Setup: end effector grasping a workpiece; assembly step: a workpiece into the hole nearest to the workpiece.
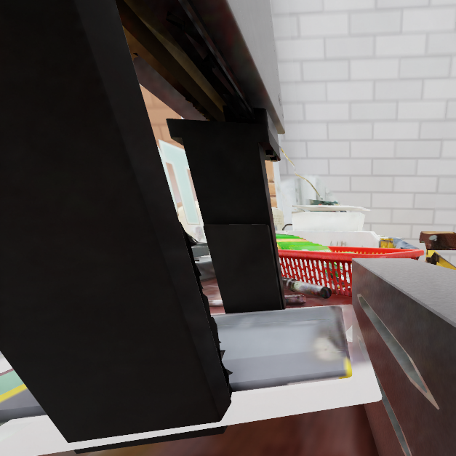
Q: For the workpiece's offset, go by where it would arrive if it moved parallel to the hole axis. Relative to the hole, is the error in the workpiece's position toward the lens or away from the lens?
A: Away from the lens
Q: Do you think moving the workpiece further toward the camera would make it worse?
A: No
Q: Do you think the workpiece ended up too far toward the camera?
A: No
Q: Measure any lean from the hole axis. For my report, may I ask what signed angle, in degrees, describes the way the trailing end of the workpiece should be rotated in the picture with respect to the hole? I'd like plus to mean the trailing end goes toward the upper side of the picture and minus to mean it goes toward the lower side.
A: +2.3°
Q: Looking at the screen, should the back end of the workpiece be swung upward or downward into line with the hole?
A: upward
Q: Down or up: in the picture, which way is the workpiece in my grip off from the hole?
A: down
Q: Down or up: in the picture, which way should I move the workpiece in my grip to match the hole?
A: up
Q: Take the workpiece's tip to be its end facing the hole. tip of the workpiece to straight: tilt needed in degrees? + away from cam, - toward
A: +4.1°
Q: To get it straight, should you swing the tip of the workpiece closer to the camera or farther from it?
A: farther
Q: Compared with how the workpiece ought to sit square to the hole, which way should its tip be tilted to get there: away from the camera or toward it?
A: Away from the camera
